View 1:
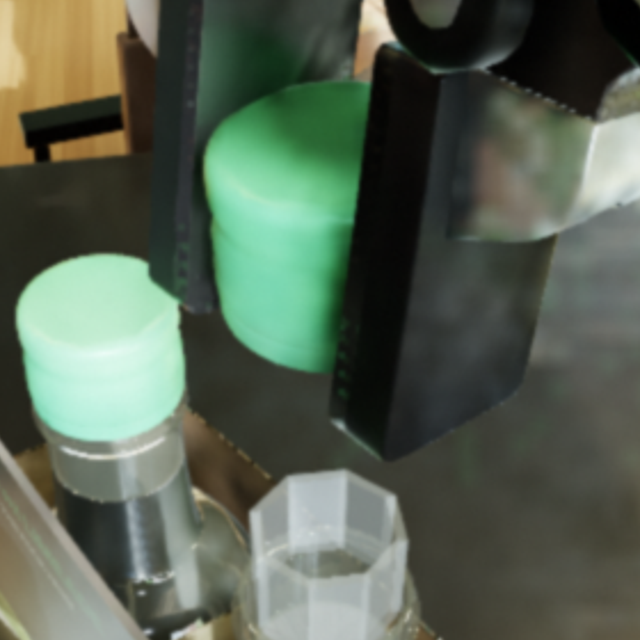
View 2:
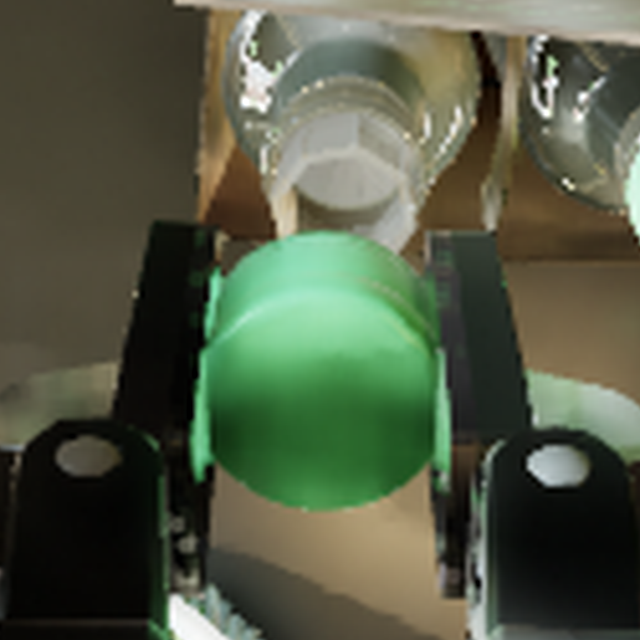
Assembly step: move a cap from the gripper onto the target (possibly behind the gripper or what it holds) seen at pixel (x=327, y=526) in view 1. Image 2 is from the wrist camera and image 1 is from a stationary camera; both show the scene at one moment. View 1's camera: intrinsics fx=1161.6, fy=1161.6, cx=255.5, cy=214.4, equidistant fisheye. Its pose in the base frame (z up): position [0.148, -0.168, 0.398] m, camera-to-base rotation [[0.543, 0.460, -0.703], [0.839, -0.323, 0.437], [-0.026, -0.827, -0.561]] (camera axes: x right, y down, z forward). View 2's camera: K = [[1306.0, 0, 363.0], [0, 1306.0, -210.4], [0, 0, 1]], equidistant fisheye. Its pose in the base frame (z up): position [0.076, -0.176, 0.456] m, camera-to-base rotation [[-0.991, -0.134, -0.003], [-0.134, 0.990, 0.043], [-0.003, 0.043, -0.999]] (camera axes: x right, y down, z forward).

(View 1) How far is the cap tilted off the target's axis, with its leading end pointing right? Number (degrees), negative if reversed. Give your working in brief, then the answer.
Leading end at [342, 292]
10 mm back along its center line: [338, 213]
If it were straight, that would be at [343, 212]
The difference has a component of 5.3 px left
At about 10.17 px/mm, that's 5.3 / 10.17 = 0.5 mm
Its rear end leans asin(0.5 / 10) = 3° that way, so its leading end points right
Answer: 3
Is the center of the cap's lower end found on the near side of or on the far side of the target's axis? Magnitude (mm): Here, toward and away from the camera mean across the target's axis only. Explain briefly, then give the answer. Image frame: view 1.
View 1: leading end at [342, 292], target at [327, 526]
View 2: leading end at [324, 335], target at [343, 213]
Let g be the gap along the axis, d the offset away from view 1's camera, and s the offset to the right in view 1
s ≈ 1.0 mm
In view 1 it looks 24.1 mm out along the axis: 0.65 g + 0.76 d = 24.1
In view 2 it looks -1.5 mm across the axis (right is positive): 0.75 d - 0.66 s = -1.5
Solving: g = 38.4 mm, d = -1.1 mm
Answer: near side, 1.1 mm
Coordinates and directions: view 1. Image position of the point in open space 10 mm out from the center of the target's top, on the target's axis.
[329, 472]
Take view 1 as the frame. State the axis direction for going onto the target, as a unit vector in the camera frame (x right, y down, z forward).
[0.03, 0.83, 0.56]
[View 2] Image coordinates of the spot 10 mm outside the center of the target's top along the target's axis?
[342, 240]
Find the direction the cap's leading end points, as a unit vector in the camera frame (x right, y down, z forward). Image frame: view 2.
[-0.02, 0.01, 1.00]
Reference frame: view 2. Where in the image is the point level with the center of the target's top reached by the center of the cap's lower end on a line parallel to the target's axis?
[332, 212]
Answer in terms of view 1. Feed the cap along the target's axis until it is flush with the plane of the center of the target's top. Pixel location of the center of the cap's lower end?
[335, 533]
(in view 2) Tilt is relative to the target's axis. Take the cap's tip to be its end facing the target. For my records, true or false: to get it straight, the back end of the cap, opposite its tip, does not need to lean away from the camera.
False
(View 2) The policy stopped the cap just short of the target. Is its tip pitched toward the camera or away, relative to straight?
Its tip is pitched away from the camera.
